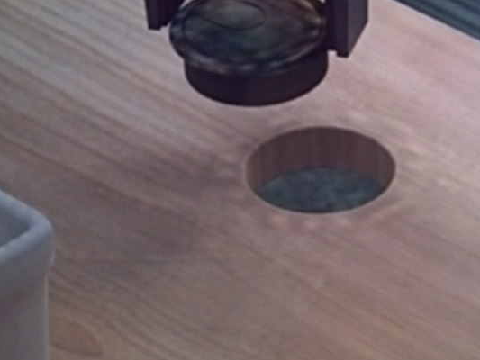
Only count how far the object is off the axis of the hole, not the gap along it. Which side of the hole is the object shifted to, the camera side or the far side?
The far side, 7.8 mm.
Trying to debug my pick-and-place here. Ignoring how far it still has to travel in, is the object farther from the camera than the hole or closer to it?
Farther
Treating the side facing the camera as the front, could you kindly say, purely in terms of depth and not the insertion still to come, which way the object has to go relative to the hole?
Toward the front
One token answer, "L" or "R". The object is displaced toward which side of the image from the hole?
L
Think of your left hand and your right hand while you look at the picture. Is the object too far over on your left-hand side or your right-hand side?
It's too far over on the left-hand side.
